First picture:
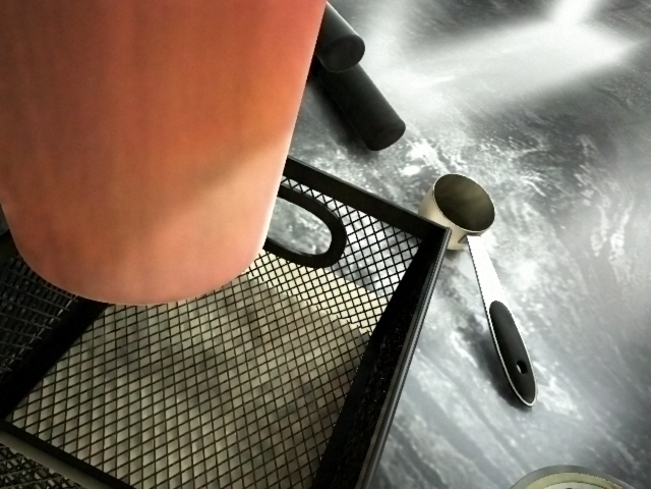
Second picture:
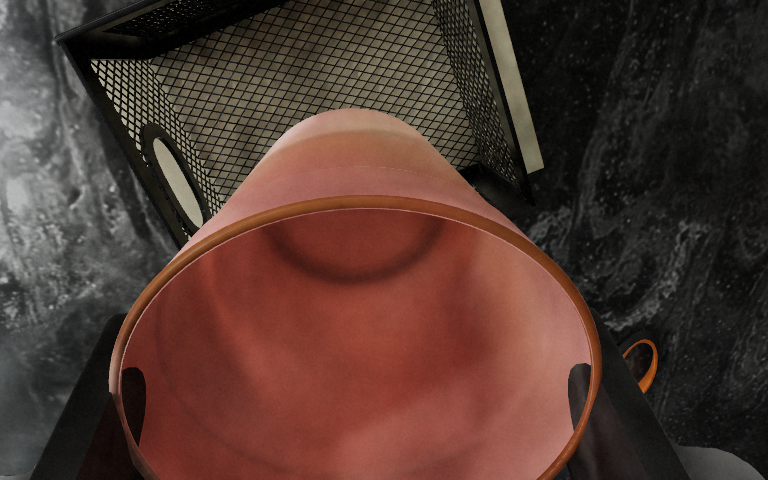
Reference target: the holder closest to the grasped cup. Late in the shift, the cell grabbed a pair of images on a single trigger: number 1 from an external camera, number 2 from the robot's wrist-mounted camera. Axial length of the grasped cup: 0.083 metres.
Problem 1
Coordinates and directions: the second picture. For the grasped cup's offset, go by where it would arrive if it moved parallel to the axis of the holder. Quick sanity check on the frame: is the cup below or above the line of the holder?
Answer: Below

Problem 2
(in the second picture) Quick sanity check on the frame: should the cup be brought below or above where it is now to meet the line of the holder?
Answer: Above

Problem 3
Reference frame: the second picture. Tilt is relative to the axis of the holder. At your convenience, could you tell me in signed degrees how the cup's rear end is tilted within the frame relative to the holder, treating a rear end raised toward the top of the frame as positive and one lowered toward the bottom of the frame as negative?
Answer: -9°

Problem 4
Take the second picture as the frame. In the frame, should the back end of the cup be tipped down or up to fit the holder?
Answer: up

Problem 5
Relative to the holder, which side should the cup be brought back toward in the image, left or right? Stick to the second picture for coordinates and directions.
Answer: Left

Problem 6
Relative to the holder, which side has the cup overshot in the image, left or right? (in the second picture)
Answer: Right
